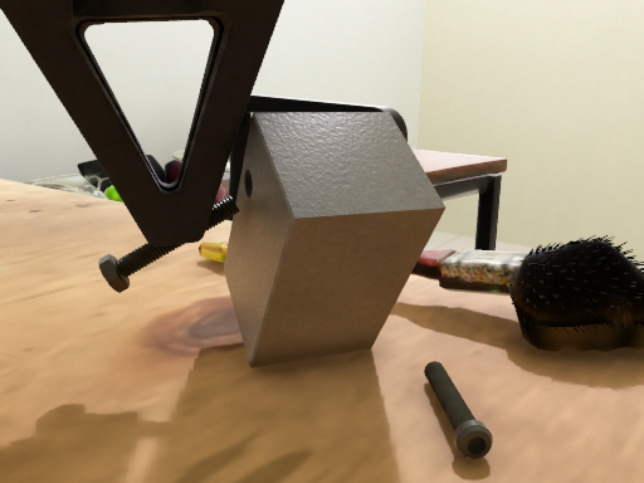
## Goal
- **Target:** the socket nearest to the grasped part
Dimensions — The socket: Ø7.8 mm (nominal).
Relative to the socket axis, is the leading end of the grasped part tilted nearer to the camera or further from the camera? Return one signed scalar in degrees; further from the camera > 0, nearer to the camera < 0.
-13
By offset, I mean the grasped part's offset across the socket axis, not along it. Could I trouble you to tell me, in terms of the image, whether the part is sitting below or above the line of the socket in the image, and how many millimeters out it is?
Below, 5.4 mm
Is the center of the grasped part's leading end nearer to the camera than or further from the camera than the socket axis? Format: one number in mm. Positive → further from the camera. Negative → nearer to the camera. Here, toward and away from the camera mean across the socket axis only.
6.1
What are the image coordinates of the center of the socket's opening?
x=248, y=183
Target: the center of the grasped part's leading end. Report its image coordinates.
x=235, y=203
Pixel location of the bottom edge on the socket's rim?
x=249, y=197
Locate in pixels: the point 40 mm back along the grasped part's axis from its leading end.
x=111, y=274
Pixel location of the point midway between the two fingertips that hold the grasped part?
x=175, y=240
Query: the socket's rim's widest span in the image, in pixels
28 px
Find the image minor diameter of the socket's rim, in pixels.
8 px
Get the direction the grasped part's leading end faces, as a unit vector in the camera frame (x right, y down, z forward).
[0.86, -0.51, 0.10]
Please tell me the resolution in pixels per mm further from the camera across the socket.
1.0
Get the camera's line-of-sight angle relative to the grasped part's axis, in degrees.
90°
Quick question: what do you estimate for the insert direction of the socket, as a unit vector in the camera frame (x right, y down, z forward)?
[0.92, -0.08, 0.37]
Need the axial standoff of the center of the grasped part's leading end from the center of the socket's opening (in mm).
2.6 mm
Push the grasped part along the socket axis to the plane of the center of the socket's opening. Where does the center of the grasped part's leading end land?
x=243, y=202
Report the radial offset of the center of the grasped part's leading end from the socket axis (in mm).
8.2 mm
